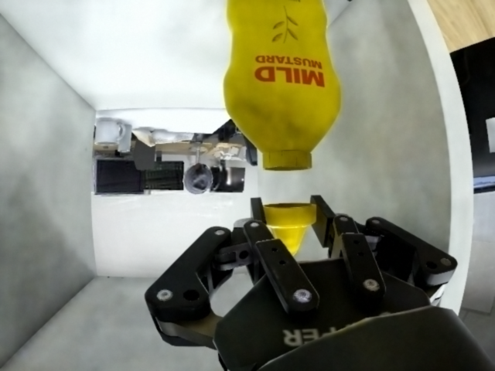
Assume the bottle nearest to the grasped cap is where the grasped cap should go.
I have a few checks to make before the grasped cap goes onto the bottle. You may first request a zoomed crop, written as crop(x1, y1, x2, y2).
crop(220, 140, 350, 270)
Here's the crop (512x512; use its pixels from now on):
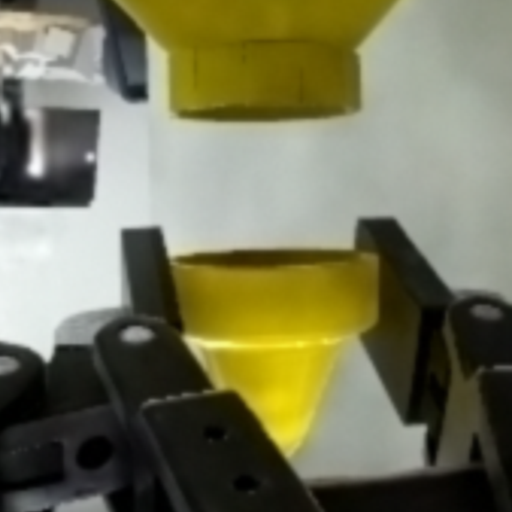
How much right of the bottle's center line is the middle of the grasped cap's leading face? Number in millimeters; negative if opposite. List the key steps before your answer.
Leading end at (268, 257), bottle at (264, 114)
Gap along the axis ≈ 24.0 mm
Pushed straight on, it lands at (265, 117)
Its miss has a component of 0.8 px right
Scale that way ≈ 5.86 px/mm
Offset = 0.8 / 5.86 = 0.1 mm
=> 0.1
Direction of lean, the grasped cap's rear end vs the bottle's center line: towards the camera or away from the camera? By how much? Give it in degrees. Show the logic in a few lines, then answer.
If it were straight, the grasped cap would be seen about 93° from end-on
It's seen about 95° from end-on
Its rear end leans 95 - 93 = 2° away from the camera, so its leading end points towards the camera
=> 2° away
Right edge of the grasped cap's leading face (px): (377, 254)
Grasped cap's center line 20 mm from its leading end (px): (269, 371)
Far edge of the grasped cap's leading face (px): (267, 248)
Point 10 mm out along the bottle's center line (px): (265, 174)
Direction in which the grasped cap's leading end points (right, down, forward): [-0.03, -1.00, 0.00]
